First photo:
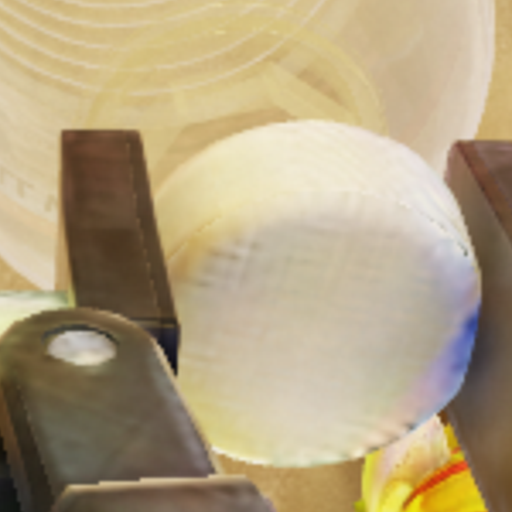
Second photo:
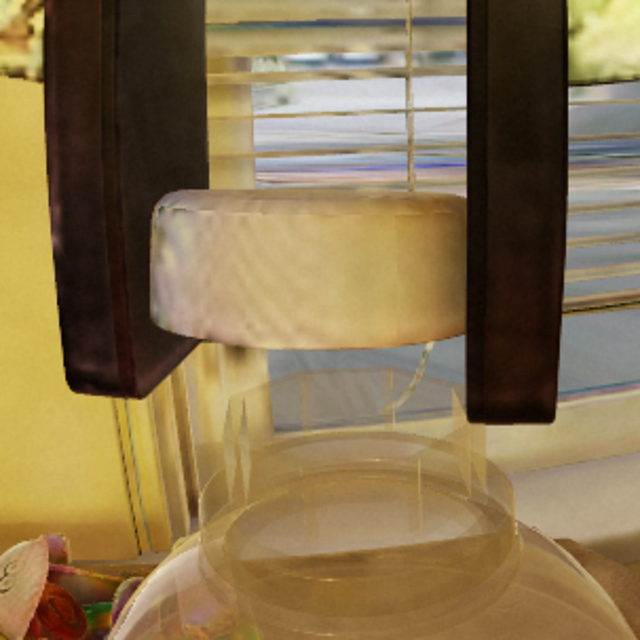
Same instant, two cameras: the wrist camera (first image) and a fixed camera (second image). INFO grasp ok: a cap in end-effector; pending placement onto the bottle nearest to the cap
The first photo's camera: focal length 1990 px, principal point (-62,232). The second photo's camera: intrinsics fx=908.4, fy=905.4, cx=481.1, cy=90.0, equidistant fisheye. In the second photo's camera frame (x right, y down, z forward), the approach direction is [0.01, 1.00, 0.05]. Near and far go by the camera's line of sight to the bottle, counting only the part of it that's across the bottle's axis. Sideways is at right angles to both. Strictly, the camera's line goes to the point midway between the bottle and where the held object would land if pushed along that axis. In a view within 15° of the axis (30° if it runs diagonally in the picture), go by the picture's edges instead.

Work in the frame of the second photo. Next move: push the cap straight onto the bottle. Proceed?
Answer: No. Tilt the cap's back end 8 degrees closer to the camera, pivoting on its leading end. Shift the cap 2.6 mm right. Then guide it straight on.
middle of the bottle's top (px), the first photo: (247,214)
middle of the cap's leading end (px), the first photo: (293,266)
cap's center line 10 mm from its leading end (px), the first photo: (309,336)
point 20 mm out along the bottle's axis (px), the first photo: (281,320)
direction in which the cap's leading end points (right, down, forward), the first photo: [0.01, -0.56, 0.83]
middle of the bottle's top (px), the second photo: (352,411)
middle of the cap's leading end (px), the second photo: (317,318)
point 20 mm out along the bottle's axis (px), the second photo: (344,189)
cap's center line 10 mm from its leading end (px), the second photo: (317,205)
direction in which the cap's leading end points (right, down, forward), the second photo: [0.00, 1.00, -0.09]
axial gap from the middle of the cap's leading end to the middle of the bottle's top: 8.3 mm
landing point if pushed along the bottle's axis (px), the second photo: (322,405)
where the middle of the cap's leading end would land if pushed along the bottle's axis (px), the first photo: (278,224)
